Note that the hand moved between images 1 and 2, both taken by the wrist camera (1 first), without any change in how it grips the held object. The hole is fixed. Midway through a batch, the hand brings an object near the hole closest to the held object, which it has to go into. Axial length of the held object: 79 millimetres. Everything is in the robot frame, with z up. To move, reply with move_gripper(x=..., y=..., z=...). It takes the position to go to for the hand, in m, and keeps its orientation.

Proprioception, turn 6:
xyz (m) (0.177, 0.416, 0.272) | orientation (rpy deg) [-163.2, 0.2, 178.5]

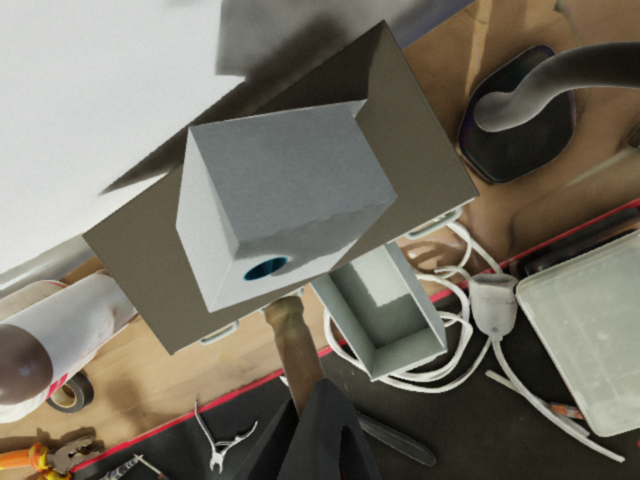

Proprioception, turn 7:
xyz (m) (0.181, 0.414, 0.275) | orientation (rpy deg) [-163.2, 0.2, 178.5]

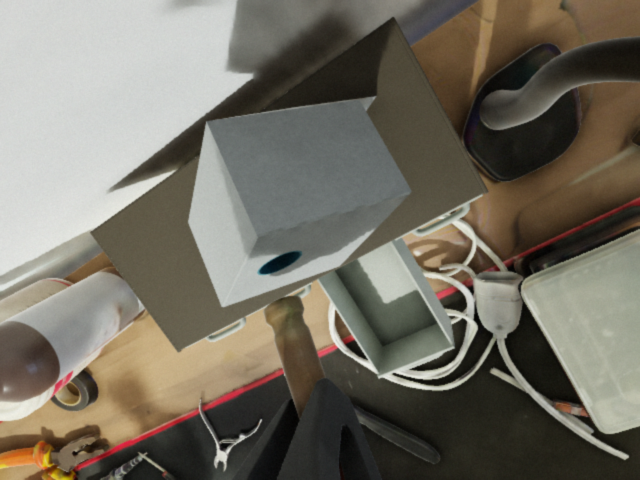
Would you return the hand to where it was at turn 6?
move_gripper(x=0.177, y=0.416, z=0.272)
